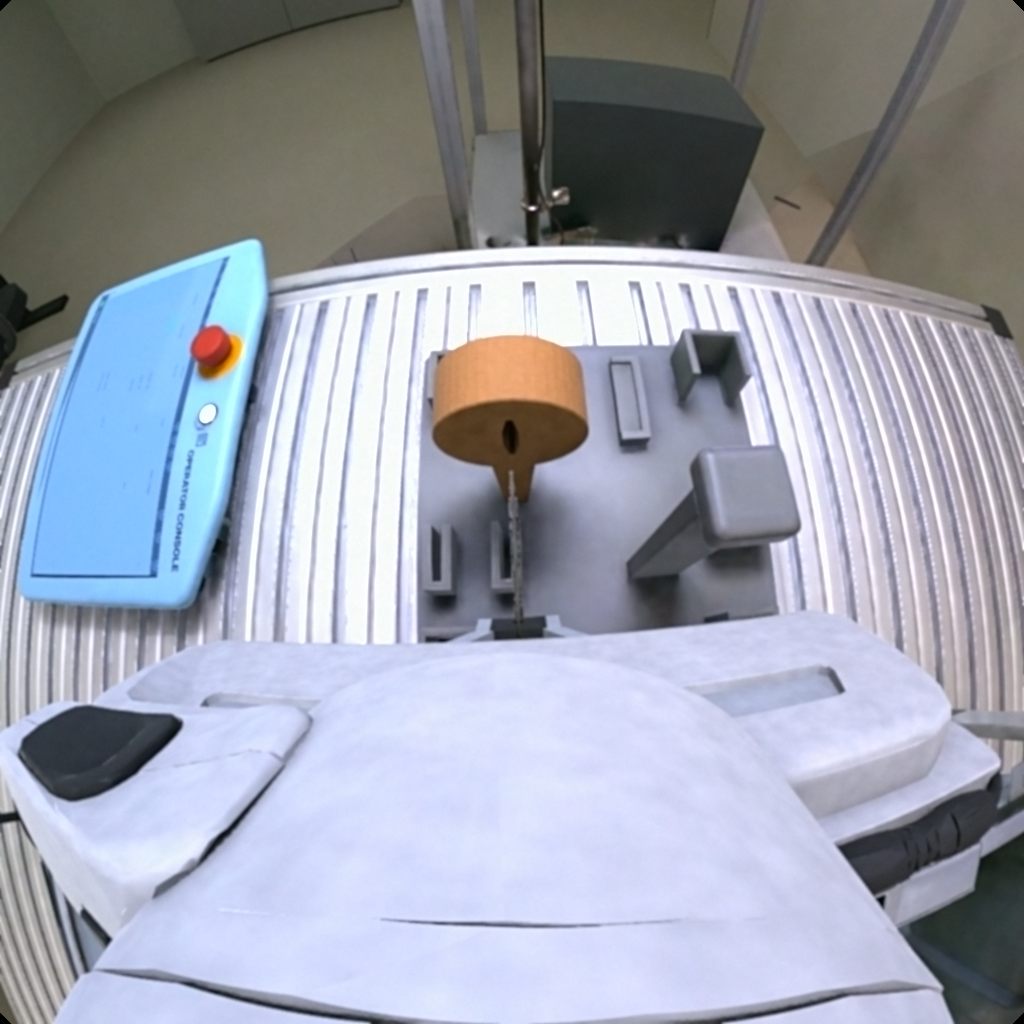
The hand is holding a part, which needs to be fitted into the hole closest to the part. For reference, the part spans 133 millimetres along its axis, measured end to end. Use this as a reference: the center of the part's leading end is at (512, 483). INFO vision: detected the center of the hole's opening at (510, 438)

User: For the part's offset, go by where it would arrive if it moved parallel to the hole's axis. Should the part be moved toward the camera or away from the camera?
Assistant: toward the camera
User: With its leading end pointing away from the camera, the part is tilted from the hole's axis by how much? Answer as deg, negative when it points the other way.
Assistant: 0
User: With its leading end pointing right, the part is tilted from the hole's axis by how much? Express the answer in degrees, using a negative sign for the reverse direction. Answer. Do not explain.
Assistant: -1
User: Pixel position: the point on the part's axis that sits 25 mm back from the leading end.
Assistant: (515, 541)
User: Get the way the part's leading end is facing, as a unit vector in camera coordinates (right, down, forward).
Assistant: [-0.05, -0.96, 0.29]
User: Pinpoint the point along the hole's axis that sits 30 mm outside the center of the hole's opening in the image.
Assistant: (513, 509)
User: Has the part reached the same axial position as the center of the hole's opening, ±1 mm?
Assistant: No
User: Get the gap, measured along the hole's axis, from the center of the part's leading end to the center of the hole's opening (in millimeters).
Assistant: 14.1
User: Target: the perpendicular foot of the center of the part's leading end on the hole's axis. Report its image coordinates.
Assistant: (511, 470)
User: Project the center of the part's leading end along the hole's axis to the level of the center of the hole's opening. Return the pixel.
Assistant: (511, 453)
